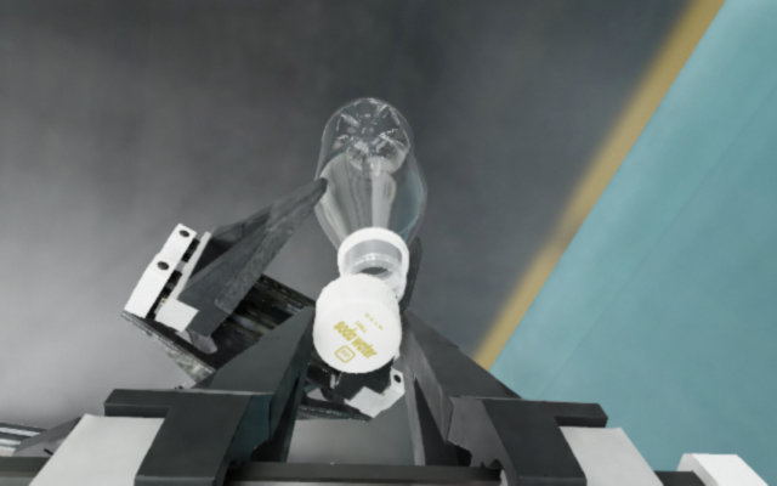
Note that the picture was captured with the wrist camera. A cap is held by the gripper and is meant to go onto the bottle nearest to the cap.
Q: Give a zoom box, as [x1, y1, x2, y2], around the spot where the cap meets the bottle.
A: [280, 220, 450, 390]
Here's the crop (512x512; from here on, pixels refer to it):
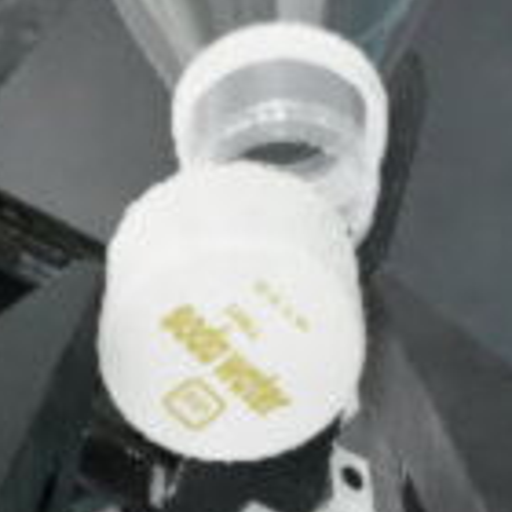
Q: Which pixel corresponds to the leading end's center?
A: (232, 270)
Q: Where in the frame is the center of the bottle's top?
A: (284, 207)
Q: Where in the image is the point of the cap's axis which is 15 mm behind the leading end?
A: (233, 340)
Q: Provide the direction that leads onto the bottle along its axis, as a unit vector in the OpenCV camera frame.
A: [-0.05, -0.53, 0.85]
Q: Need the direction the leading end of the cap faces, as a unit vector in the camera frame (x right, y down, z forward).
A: [-0.07, -0.38, 0.92]
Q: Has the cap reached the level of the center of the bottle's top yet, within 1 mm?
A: no
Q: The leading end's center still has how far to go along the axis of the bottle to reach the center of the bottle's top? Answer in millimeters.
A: 16.8 mm
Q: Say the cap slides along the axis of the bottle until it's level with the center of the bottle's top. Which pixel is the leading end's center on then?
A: (233, 188)
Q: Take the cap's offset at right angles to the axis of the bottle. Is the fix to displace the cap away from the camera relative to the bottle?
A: Yes
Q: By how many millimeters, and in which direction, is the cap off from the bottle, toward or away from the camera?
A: 3.4 mm toward the camera
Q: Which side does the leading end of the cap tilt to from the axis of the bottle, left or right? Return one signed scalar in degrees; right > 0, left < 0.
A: -1
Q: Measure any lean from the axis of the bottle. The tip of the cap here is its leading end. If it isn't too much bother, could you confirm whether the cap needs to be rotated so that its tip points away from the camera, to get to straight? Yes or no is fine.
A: No
